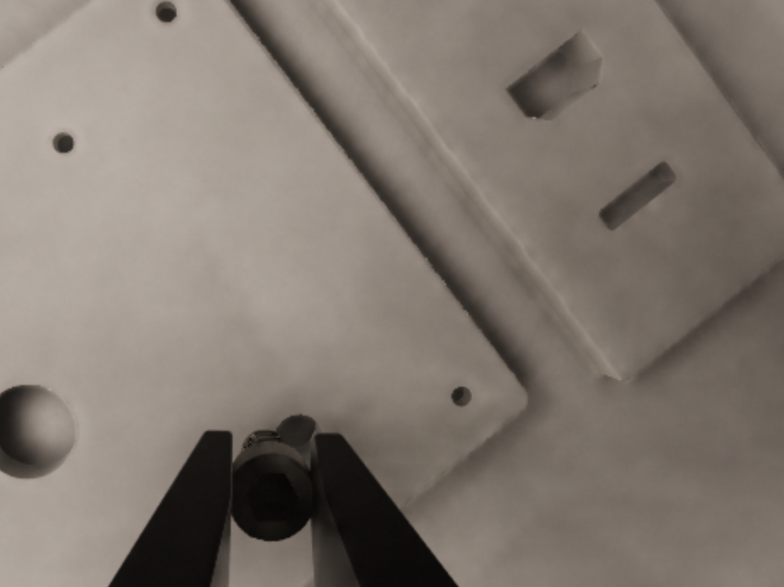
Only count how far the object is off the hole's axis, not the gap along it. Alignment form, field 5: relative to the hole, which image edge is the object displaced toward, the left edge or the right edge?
Left edge
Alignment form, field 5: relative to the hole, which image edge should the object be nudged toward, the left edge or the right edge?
Right edge
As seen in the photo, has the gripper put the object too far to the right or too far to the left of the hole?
It has put it too far to the left.
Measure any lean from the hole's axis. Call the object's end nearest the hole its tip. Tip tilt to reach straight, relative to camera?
5° toward the camera.
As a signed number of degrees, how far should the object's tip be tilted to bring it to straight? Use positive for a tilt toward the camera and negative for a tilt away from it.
+5°
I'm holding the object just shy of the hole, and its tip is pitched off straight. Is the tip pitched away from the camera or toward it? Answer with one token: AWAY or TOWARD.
AWAY
